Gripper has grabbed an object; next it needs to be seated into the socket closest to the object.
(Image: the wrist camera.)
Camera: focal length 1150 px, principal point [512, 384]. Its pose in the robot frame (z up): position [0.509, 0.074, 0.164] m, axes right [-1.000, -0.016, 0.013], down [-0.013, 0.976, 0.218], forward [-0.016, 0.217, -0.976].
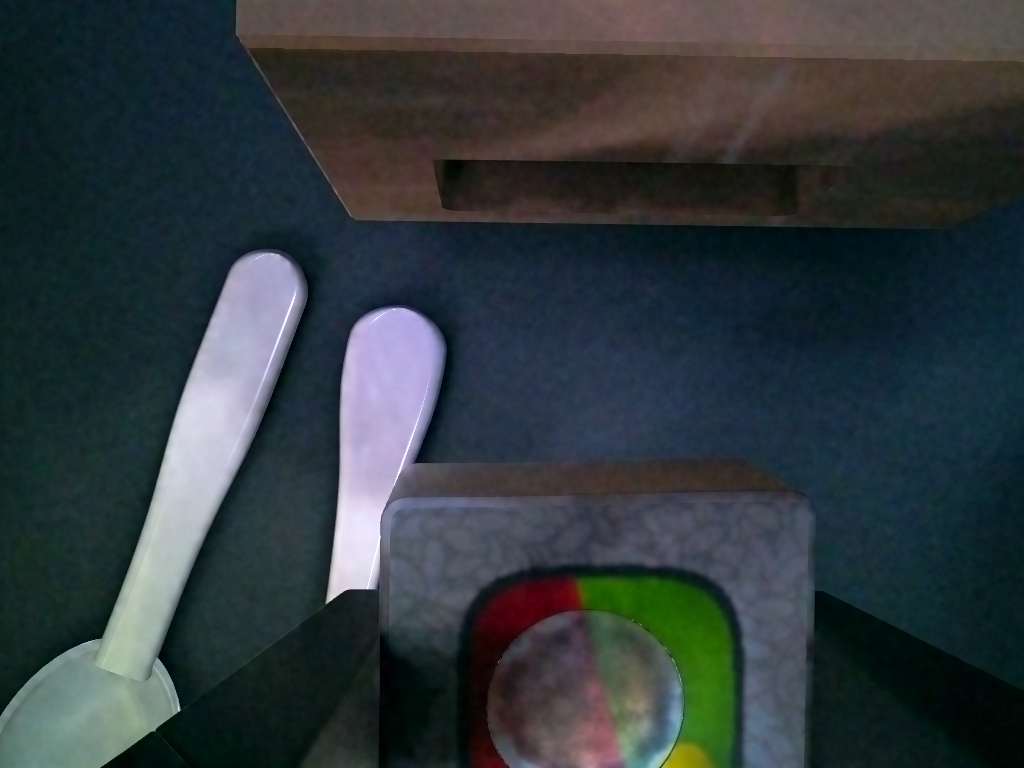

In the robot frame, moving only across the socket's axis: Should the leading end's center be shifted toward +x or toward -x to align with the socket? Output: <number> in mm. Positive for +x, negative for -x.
-5

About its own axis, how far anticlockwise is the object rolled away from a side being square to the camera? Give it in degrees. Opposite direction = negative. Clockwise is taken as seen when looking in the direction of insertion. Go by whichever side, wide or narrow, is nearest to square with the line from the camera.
-6

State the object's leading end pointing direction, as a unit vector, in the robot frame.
[0.02, -0.99, -0.15]

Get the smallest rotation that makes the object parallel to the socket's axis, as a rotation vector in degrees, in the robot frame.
[7, 0, -1]

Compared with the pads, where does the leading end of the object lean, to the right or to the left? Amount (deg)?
left, 1 deg

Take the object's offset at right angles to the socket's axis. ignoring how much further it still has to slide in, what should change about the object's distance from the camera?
make it farther

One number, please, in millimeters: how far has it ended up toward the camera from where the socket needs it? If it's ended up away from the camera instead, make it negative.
+8 mm

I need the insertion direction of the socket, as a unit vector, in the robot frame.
[0.00, -0.96, -0.27]

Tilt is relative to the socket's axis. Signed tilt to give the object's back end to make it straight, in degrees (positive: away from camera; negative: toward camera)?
-7°

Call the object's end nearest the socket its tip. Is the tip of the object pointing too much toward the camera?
Yes

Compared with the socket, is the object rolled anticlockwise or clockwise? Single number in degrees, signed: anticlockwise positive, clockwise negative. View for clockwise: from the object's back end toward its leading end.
-1
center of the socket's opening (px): [630, 190]
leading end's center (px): [588, 472]
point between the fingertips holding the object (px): [565, 643]
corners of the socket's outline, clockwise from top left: [431, 158], [859, 165], [792, 216], [442, 210]
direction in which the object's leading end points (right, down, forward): [0.00, -1.00, -0.07]
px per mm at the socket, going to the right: 10.0
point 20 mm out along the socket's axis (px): [629, 388]
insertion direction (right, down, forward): [0.01, -1.00, 0.05]
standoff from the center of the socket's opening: 28 mm
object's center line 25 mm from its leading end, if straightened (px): [585, 745]
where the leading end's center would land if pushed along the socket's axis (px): [591, 172]
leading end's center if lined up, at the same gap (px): [628, 471]
